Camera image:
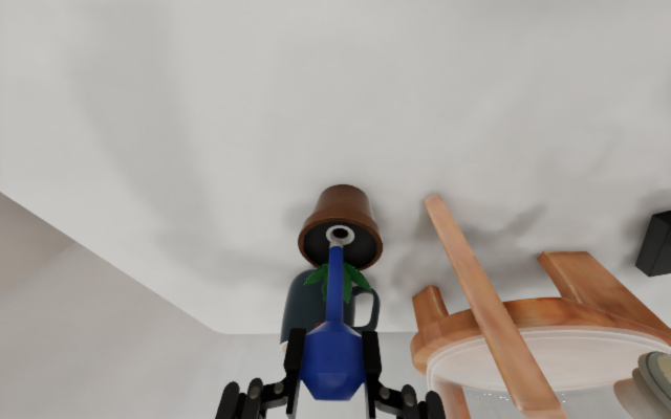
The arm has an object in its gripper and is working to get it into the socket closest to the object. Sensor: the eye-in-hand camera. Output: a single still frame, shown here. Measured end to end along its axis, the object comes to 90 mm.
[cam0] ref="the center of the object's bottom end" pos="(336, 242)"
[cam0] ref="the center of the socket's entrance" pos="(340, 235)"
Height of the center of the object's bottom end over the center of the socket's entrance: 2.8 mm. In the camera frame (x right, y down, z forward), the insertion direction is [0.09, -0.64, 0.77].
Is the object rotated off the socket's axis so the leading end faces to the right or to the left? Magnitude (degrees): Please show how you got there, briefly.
Leading end at (336, 242)
50 mm back along its center line: (334, 309)
If it were straight, that would be at (329, 306)
The difference has a component of 5.5 px to the right
At about 1.68 px/mm, that's 5.5 / 1.68 = 3.3 mm
Its rear end leans asin(3.3 / 50) = 4° that way, so its leading end points to the left
Answer: 4° left

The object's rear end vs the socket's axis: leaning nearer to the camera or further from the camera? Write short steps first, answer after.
Leading end at (336, 242)
50 mm back along its center line: (334, 309)
If it were straight, that would be at (329, 306)
The difference has a component of 3.1 px further from the camera
At about 0.77 px/mm, that's 3.1 / 0.77 = 4.0 mm
Its rear end leans asin(4.0 / 50) = 5° that way, so its leading end points nearer to the camera
Answer: Further

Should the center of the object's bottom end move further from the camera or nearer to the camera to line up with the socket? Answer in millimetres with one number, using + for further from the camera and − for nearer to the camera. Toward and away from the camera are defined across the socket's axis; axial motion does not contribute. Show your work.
Leading end at (336, 242), socket at (340, 235)
Gap along the axis ≈ 2.8 mm
Pushed straight in, it lands at (336, 239)
Its miss has a component of 4.4 px further from the camera
Scale that way ≈ 0.87 px/mm
Offset = 4.4 / 0.87 = 5.1 mm
Answer: -5.1

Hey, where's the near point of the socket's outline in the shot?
(341, 228)

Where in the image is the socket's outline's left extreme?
(330, 234)

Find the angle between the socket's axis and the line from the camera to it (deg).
47

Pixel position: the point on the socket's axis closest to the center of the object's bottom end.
(339, 238)
